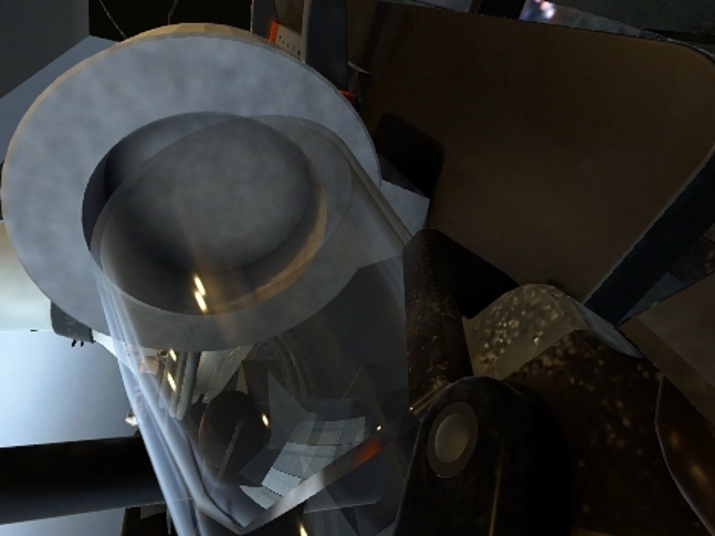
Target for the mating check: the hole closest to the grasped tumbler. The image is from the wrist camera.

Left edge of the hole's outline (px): [84, 238]
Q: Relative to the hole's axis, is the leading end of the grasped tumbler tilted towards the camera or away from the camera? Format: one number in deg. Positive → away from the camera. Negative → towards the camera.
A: -16.6
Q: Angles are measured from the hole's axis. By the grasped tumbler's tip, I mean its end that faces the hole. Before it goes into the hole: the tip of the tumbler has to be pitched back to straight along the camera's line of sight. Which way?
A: Away from the lens
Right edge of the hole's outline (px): [326, 218]
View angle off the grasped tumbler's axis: 53.0°
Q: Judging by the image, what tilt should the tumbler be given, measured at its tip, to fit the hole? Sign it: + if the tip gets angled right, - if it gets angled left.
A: 16.0°
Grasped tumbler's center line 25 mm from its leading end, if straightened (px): [251, 293]
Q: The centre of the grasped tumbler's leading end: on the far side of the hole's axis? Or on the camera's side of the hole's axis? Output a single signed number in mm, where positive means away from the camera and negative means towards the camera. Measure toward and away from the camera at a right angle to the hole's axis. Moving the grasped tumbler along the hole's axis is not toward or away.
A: -8
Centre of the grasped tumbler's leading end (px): [243, 232]
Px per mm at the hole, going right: 3.1
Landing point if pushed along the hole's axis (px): [239, 204]
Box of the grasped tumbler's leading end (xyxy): [90, 114, 356, 314]
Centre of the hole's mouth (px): [213, 227]
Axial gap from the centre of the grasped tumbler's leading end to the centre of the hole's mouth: 16 mm
